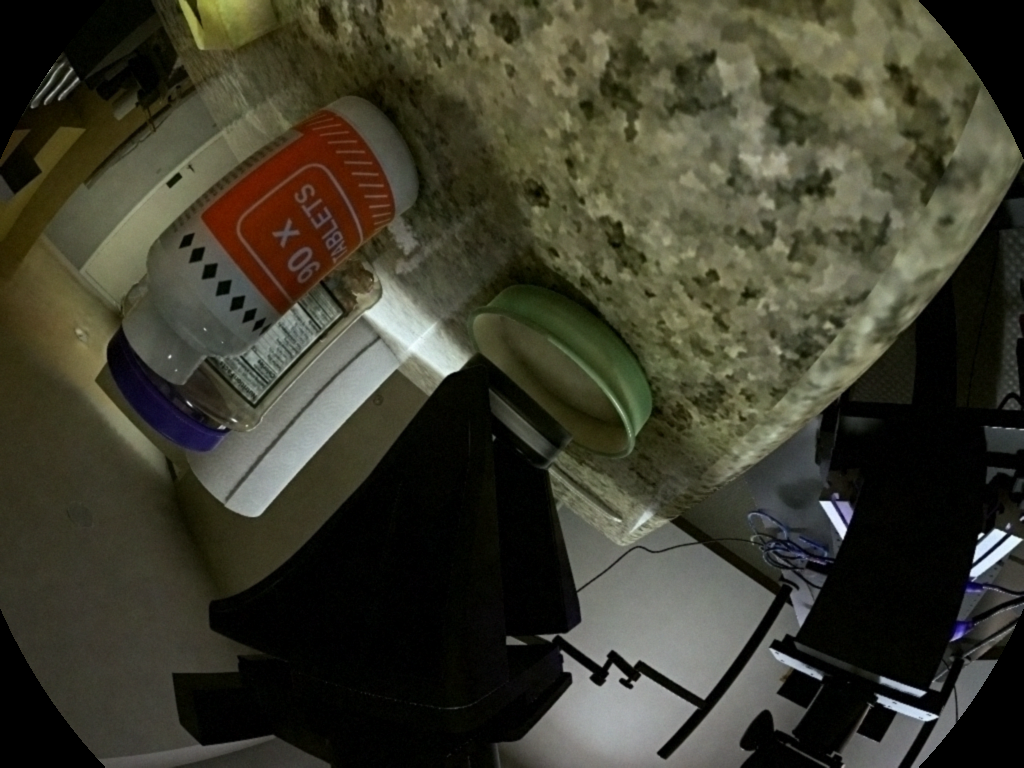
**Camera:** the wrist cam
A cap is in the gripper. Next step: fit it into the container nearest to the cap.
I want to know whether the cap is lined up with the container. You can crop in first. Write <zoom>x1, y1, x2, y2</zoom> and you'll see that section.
<zoom>350, 160, 730, 540</zoom>
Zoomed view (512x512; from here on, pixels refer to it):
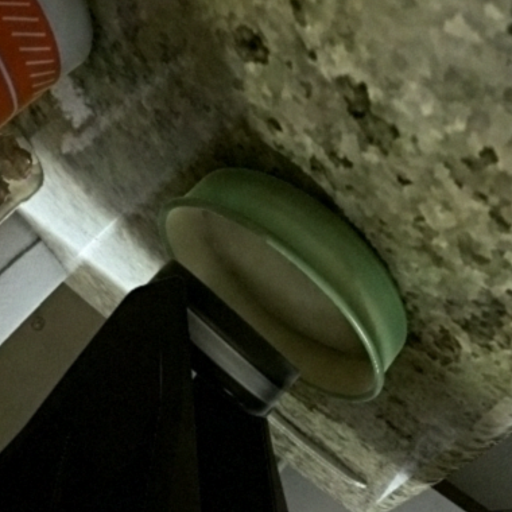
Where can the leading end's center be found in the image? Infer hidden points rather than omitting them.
(236, 314)
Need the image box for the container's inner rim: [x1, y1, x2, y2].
[163, 208, 373, 398]
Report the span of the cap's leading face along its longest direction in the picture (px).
174 px
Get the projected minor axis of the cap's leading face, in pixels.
4 px
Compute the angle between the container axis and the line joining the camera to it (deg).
71 degrees
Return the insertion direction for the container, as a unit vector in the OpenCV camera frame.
[0.65, -0.71, 0.28]
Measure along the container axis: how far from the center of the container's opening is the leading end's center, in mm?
9 mm
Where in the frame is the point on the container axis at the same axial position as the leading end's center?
(238, 336)
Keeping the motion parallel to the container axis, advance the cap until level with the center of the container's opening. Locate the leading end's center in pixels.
(260, 288)
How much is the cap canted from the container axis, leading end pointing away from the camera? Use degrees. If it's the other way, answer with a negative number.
-16
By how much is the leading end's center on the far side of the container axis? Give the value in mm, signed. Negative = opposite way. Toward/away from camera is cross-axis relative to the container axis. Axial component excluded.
-13
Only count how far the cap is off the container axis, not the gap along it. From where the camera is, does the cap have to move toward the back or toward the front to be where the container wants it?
back
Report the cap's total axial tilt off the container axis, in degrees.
16 degrees
